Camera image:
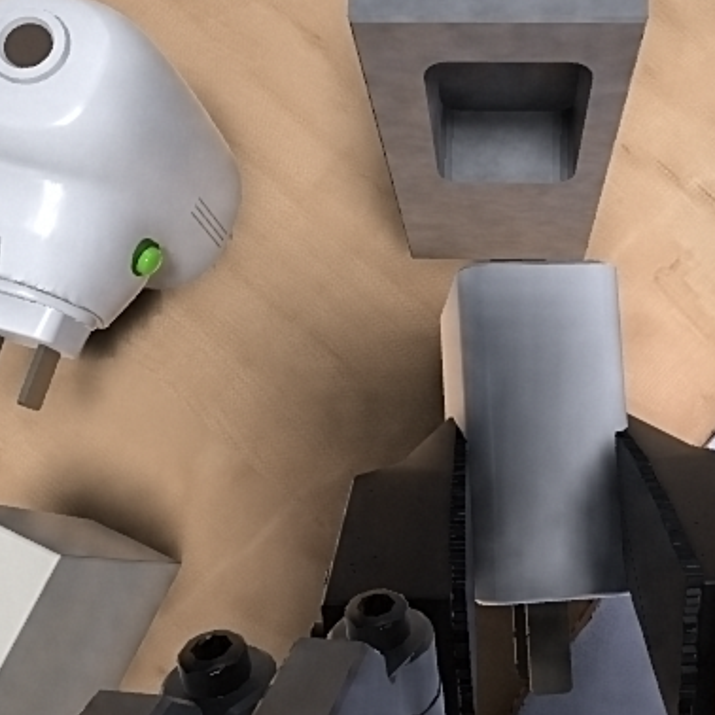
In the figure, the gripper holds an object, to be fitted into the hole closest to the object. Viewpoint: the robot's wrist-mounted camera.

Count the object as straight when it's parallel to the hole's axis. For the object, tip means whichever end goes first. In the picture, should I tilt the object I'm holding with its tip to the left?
No
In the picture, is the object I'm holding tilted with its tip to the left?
Yes
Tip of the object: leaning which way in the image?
Left
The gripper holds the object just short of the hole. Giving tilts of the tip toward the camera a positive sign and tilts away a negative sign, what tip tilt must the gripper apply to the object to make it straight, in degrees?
-5°
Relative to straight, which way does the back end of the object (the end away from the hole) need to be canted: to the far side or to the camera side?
Camera side
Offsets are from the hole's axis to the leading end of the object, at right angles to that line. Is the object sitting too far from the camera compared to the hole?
No
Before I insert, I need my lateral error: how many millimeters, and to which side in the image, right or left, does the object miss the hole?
2.4 mm, right
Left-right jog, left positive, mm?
2.4 mm
